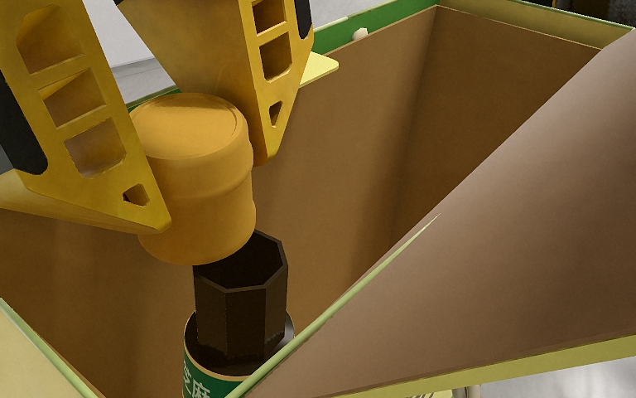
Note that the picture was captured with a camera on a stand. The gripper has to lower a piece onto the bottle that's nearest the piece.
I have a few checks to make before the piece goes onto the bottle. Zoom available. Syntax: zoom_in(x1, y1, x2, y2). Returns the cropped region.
zoom_in(50, 30, 330, 310)
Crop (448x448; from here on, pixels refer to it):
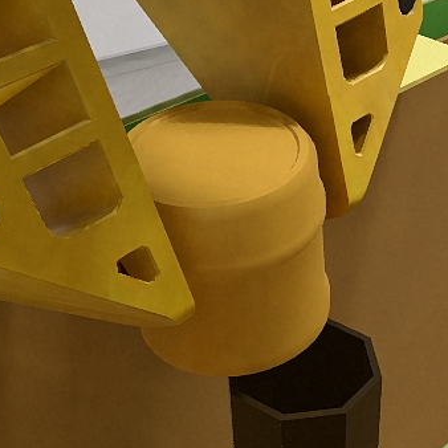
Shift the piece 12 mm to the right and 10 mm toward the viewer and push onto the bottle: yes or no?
No. Swing the piece's top 3° to the right and 5° away from the viewer, pivoting on its lower end. Then make that move, and push it straight on.
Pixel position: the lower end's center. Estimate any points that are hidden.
(236, 307)
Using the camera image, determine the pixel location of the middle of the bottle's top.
(303, 364)
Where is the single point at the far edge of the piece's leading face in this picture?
(235, 247)
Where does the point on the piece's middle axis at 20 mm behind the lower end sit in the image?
(223, 219)
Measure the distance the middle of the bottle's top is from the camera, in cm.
16.8 cm
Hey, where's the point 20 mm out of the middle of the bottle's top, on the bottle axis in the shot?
(302, 274)
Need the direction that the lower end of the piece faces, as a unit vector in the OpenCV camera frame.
[-0.03, 0.75, 0.66]
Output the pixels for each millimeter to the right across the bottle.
5.7
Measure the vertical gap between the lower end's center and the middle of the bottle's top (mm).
6
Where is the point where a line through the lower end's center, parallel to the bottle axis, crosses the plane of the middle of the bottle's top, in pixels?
(237, 333)
